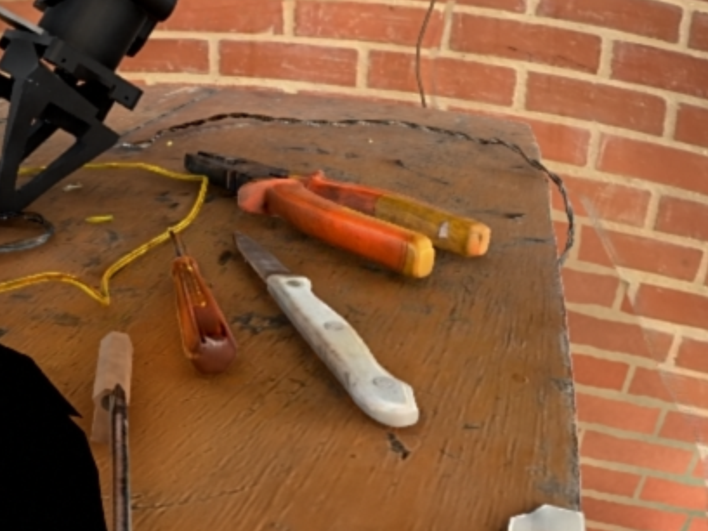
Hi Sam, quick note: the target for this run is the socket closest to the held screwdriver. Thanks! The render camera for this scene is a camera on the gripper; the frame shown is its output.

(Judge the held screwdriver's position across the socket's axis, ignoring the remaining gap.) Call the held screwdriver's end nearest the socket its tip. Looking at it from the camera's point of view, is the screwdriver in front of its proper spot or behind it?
front
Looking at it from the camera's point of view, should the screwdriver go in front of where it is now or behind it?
behind
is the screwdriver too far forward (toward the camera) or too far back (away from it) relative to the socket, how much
too far forward, 9.5 mm
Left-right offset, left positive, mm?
-1.6 mm
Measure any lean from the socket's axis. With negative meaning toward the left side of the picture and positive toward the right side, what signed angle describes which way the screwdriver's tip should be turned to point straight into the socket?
+4°
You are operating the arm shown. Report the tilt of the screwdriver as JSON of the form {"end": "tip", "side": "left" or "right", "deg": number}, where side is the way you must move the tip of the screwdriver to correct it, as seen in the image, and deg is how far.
{"end": "tip", "side": "right", "deg": 4}
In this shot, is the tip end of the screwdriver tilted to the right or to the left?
It's tilted to the left.
